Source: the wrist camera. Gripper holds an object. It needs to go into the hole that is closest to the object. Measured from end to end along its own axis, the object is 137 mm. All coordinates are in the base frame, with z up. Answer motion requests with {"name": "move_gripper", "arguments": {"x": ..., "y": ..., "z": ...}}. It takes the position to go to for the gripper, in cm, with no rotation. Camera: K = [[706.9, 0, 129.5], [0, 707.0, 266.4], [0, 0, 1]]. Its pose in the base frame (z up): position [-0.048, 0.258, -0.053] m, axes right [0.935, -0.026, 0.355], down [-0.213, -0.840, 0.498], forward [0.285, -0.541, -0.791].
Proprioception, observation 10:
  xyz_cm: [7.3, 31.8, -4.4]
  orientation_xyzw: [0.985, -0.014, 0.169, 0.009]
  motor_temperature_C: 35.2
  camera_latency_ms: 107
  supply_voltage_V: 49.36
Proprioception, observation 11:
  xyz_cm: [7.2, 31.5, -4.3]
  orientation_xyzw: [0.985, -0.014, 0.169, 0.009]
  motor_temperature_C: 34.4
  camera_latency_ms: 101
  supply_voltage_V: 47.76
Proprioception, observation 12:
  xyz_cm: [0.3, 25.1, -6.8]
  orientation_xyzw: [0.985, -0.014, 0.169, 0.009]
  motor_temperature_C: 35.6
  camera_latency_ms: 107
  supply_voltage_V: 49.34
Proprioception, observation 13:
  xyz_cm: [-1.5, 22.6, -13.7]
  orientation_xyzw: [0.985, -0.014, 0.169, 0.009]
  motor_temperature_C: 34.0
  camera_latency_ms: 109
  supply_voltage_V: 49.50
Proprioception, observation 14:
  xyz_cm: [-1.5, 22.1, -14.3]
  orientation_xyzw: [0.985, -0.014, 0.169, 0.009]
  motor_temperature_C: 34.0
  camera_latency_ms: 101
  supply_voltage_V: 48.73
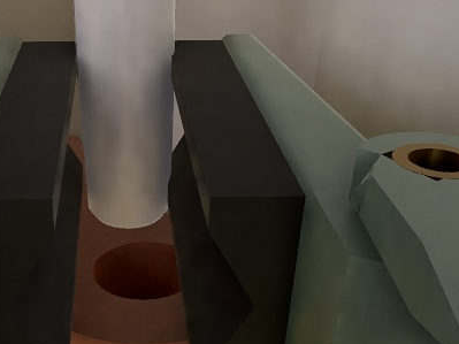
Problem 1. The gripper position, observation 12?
[0.3, 25.1, -6.8]
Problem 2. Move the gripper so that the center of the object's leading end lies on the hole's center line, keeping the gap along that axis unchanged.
{"name": "move_gripper", "arguments": {"x": -1.2, "y": 22.1, "z": -14.5}}
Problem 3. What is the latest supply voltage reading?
48.73 V
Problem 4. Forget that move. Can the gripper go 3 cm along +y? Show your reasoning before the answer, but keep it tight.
Now at [-1.5, 22.1, -14.3]
Move by [0.0, 3.0, 0.0]
x: -1.5 + 0.0 = -1.5
y: 22.1 + 3.0 = 25.1
z: -14.3 + 0.0 = -14.3
Answer: {"name": "move_gripper", "arguments": {"x": -1.5, "y": 25.1, "z": -14.3}}
